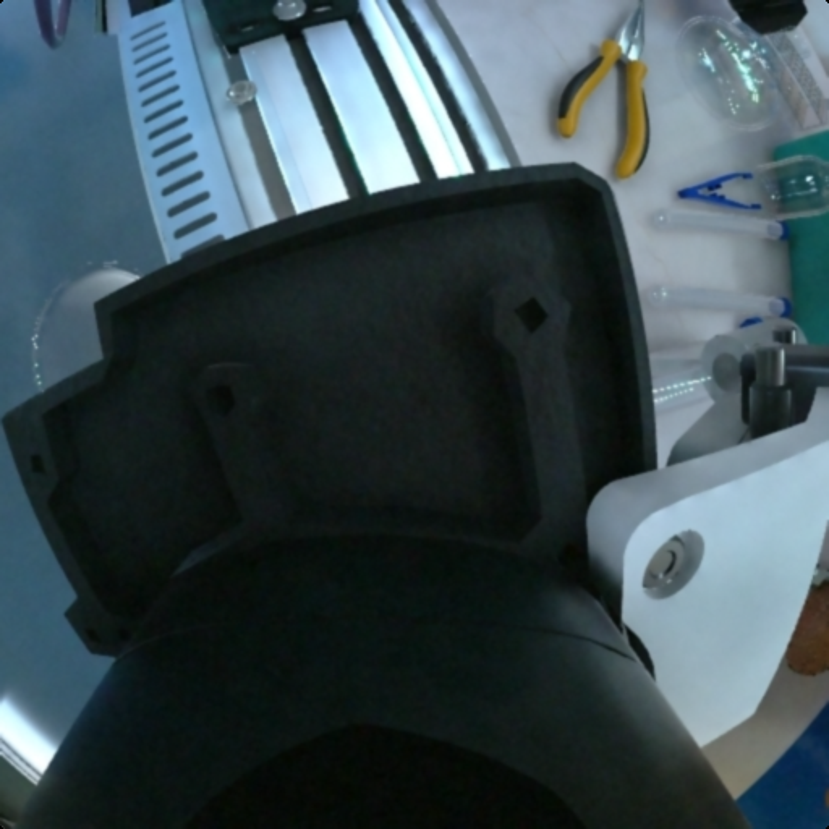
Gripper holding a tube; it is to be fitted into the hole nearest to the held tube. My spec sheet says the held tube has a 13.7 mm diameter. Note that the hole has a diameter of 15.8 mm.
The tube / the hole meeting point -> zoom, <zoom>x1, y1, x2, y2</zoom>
<zoom>650, 290, 820, 460</zoom>
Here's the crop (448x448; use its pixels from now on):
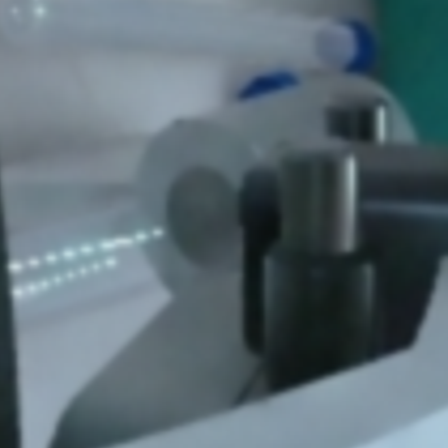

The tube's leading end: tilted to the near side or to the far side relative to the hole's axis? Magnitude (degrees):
13° to the near side

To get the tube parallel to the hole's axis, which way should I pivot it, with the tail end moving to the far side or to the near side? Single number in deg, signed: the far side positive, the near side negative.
-13
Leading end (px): (136, 245)
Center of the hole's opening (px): (205, 218)
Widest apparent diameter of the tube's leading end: 100 px
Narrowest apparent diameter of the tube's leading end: 55 px
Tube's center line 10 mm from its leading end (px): (83, 261)
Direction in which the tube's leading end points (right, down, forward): [0.97, -0.23, -0.07]
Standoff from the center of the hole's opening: 20 mm
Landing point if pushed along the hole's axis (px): (210, 216)
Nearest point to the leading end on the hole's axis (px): (131, 248)
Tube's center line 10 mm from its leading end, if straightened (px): (94, 262)
